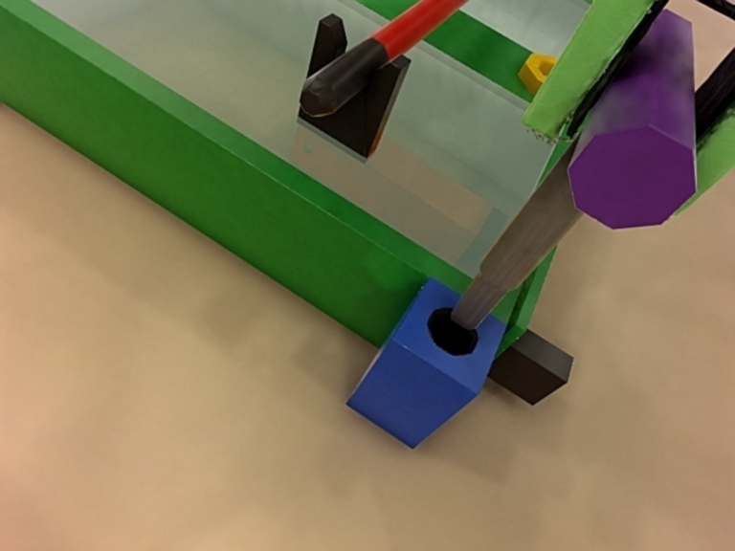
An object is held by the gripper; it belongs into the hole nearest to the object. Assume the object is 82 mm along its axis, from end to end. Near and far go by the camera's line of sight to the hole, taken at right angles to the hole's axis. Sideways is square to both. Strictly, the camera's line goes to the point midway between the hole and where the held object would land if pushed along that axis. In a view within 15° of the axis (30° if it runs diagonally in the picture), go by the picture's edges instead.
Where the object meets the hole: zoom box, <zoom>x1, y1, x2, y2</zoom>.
<zoom>380, 250, 520, 390</zoom>
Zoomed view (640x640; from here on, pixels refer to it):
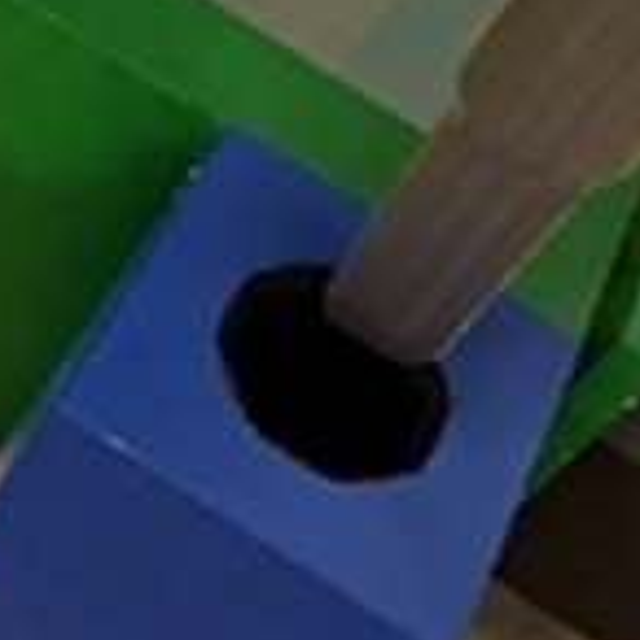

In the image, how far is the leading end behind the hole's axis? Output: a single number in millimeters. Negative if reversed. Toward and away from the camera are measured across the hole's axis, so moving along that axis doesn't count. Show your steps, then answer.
Leading end at [377, 313], hole at [334, 370]
Gap along the axis ≈ 1.8 mm
Pushed straight in, it lands at [365, 327]
Its miss has a component of 52.3 px away from the viewer
Scale that way ≈ 11.78 px/mm
Offset = 52.3 / 11.78 = 4.4 mm
Answer: 4.4

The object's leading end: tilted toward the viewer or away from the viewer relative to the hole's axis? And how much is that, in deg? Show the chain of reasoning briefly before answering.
Leading end at [377, 313]
30 mm back along its center line: [627, 12]
If it were straight, that would be at [624, 32]
The difference has a component of 18.7 px away from the viewer
At about 11.81 px/mm, that's 18.7 / 11.81 = 1.6 mm
Its back end leans asin(1.6 / 30) = 3° that way, so its leading end points toward the viewer
Answer: 3° toward

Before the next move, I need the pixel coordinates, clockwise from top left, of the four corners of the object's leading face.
[348, 250], [441, 308], [408, 379], [312, 318]

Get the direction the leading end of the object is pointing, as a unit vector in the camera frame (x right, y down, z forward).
[-0.31, 0.61, 0.73]

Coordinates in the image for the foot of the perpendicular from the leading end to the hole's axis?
[347, 356]
